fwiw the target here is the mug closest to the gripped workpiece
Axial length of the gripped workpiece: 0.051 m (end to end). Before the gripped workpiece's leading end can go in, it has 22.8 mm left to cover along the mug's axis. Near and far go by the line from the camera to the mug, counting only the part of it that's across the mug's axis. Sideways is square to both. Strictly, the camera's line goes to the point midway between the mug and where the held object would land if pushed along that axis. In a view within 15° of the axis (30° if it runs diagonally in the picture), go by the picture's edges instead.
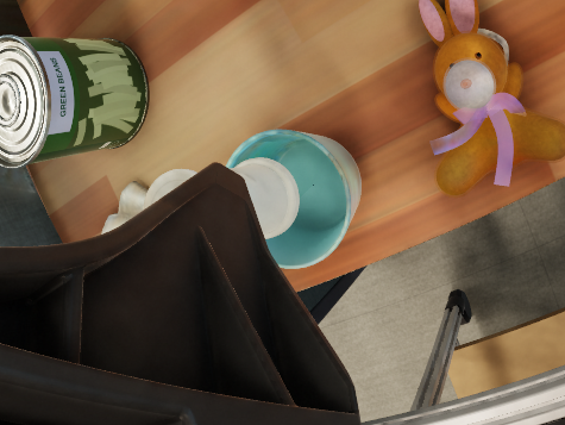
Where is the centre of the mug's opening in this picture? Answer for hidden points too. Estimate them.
[281, 201]
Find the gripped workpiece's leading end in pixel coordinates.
[263, 197]
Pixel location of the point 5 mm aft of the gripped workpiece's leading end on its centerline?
[257, 199]
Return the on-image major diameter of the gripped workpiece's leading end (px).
80 px
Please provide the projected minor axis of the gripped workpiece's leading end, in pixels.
70 px
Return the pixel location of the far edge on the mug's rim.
[230, 225]
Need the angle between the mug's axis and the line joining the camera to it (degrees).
27°
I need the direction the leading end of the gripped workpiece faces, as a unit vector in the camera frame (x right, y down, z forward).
[0.54, -0.13, 0.83]
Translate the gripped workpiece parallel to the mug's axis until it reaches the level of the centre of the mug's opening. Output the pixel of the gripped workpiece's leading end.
[287, 186]
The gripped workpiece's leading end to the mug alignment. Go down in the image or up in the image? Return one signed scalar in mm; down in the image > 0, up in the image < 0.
4
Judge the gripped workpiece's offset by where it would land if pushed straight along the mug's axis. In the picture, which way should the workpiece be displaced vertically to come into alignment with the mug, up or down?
Down
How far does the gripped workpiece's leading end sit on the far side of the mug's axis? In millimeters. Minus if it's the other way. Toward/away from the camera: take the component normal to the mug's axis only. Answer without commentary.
-6
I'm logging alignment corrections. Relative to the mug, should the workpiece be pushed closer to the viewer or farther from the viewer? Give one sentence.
It should be pushed farther from the viewer.
